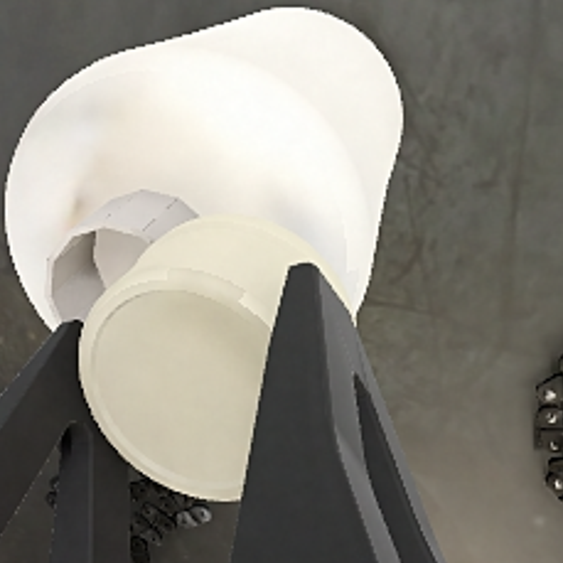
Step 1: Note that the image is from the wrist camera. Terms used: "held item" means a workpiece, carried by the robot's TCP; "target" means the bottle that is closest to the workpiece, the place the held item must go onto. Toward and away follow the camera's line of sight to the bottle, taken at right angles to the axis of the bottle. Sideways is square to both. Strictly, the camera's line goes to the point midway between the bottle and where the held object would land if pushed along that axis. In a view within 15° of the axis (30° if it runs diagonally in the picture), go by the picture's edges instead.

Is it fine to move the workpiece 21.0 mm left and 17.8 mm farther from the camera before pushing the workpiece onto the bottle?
No. Swing the workpiece's tail end 4 degrees right, pivoting on its leading end. Then make that move, and push it straight on.
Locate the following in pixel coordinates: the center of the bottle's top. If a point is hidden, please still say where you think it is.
[115, 297]
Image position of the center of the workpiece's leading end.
[239, 321]
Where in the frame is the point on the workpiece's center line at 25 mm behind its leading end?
[187, 390]
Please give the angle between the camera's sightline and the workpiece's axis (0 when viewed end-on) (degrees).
30 degrees
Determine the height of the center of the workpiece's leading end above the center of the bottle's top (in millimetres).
7.9 mm
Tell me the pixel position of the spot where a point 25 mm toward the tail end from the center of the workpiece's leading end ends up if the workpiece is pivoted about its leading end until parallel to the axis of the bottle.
[196, 400]
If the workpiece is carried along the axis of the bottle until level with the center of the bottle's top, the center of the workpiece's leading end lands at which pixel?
[249, 301]
